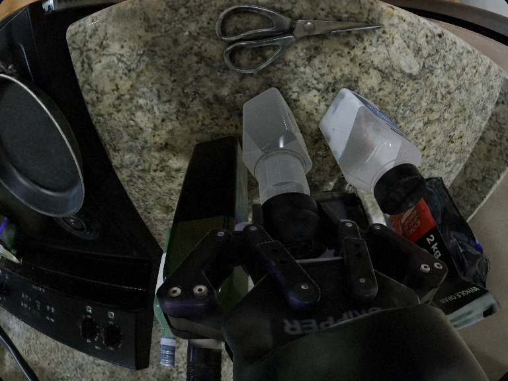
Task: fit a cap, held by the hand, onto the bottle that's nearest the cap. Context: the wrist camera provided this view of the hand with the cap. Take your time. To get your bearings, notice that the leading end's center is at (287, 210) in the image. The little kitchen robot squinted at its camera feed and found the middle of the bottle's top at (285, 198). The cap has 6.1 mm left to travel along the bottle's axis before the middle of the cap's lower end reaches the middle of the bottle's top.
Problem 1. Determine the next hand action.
Tilt the cap's back end 3 degrees toward the camera, pivoting on its leading end. Shift the cap 8.5 mm toward the camera. Then push it straight on.
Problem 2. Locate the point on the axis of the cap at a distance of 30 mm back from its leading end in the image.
(293, 243)
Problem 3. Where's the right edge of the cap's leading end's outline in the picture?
(316, 205)
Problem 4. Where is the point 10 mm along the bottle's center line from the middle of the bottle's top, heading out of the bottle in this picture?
(287, 208)
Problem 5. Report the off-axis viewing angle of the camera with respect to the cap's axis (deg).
56 degrees
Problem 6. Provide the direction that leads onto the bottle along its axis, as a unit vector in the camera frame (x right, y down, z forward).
[-0.04, -0.72, 0.69]
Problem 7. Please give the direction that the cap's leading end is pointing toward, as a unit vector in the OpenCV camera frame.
[-0.04, -0.76, 0.65]
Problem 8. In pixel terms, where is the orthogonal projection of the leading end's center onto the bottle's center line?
(286, 204)
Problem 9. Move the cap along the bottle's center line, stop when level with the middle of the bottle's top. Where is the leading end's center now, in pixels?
(286, 204)
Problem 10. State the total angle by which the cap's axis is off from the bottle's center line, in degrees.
3 degrees
